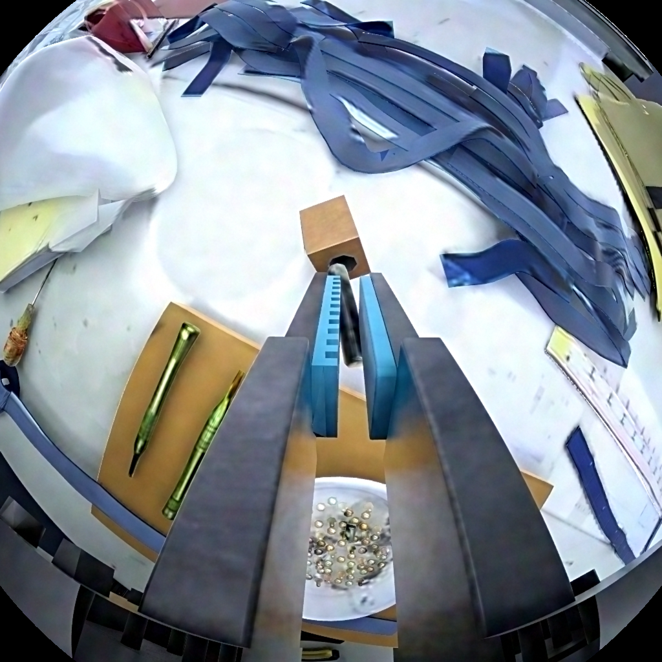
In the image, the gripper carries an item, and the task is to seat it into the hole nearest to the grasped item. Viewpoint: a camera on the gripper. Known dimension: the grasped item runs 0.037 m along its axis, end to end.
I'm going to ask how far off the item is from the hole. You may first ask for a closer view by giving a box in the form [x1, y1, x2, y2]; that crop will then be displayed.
[250, 210, 390, 350]
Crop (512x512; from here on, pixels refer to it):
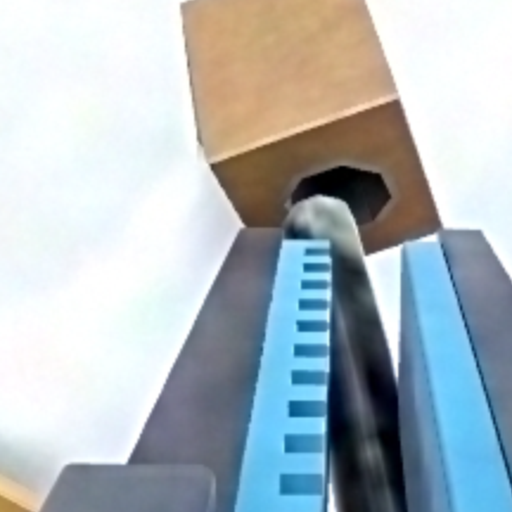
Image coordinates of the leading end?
[316, 213]
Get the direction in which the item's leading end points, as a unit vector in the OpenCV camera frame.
[-0.15, -0.87, 0.48]
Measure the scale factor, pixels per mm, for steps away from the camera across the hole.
6.5
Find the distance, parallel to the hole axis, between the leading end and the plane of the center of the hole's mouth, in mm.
3 mm
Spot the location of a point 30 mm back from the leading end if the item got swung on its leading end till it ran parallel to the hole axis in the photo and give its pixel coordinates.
[380, 484]
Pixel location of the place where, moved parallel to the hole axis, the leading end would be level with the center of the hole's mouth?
[311, 193]
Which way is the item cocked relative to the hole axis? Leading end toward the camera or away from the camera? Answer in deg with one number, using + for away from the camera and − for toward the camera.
0.0
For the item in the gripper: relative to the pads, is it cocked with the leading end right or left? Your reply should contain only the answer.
left
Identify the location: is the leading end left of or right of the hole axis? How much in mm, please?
left, 2 mm
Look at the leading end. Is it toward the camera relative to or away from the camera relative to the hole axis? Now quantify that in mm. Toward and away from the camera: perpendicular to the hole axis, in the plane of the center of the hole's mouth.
toward, 2 mm
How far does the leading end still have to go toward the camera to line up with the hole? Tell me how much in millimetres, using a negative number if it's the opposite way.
-2
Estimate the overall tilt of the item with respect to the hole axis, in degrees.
1.0°
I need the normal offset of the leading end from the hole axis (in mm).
3 mm
